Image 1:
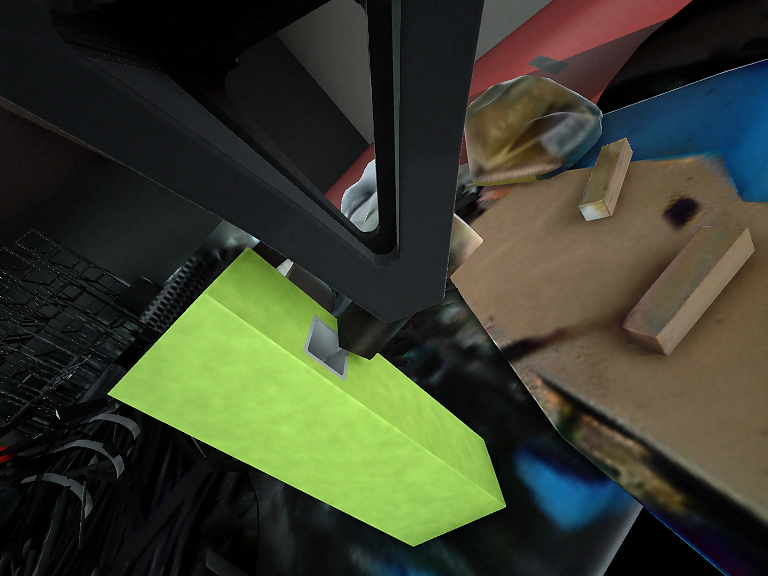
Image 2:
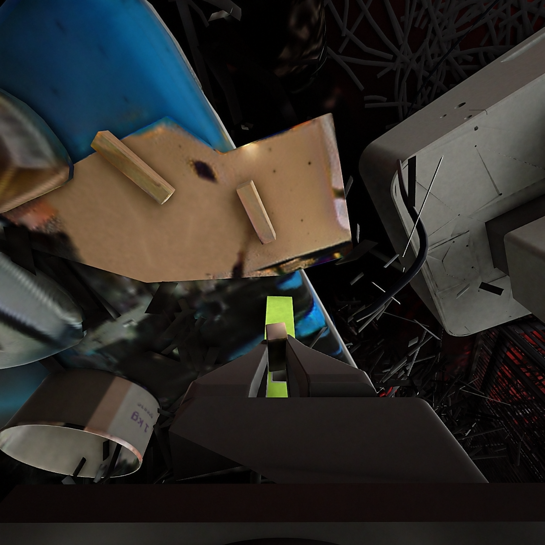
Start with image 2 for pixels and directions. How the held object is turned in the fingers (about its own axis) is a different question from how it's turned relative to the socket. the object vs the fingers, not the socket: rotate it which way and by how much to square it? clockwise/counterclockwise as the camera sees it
clockwise, 8°
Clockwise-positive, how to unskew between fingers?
+8°
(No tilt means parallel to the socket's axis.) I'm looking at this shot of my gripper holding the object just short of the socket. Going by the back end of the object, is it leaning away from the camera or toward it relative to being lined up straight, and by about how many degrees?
Toward the camera, 10°
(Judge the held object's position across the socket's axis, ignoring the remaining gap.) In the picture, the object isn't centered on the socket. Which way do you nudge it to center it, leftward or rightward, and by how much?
Rightward, 4 mm
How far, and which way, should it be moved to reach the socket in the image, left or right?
4 mm right
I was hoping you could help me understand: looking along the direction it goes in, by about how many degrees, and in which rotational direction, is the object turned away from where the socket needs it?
9° counterclockwise
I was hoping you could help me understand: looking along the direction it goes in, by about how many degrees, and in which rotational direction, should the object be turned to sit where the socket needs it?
9° clockwise
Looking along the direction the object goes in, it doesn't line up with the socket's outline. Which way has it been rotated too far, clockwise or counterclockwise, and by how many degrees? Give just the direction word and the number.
counterclockwise 9
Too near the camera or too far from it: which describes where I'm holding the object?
Too far from it.
